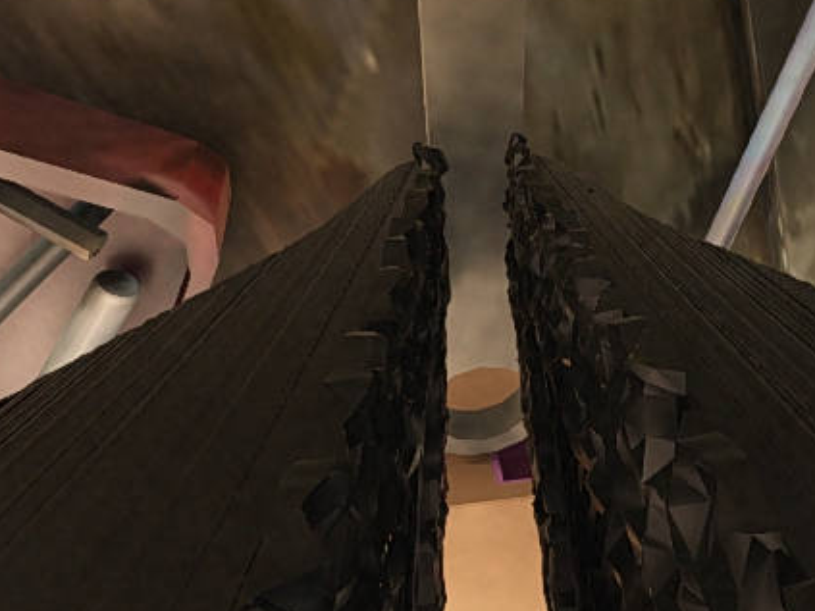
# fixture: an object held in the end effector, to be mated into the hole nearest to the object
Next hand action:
Tilt the object's back end 3° right and 5° away from the camera, pivoting on its leading end. Move the object 14.6 mm right and 2.1 mm away from the camera. Then slide it straight in.
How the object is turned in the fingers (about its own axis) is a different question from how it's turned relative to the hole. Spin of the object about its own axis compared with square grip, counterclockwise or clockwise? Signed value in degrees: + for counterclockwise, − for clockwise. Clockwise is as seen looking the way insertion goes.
+6
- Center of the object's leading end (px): (479, 437)
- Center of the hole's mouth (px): (571, 452)
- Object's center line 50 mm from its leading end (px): (475, 158)
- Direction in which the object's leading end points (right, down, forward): [-0.01, 0.85, 0.52]
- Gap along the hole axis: 2.7 mm
